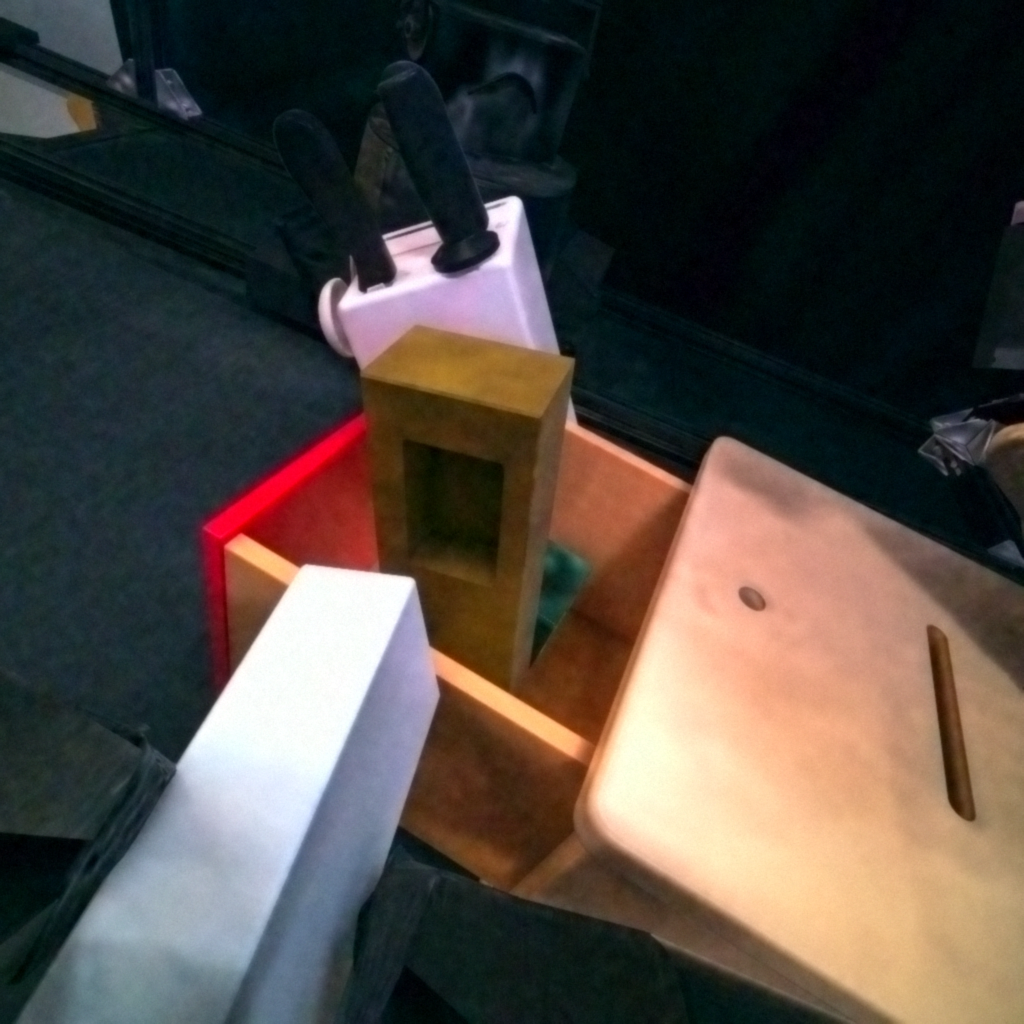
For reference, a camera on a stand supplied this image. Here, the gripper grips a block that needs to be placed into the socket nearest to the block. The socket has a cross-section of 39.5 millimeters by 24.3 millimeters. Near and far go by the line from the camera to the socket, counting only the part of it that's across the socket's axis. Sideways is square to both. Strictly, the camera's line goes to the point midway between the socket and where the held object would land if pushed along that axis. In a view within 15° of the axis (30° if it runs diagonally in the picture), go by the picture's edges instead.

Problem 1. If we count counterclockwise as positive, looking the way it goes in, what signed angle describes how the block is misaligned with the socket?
6.2°

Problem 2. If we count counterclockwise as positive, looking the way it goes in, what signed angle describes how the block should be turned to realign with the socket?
-6.2°

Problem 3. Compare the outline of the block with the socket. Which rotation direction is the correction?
Clockwise

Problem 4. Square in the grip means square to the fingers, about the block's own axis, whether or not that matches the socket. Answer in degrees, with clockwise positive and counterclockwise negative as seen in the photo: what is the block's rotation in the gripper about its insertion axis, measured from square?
-25.8°

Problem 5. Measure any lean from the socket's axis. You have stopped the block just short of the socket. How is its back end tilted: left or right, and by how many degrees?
Right, 7.4°
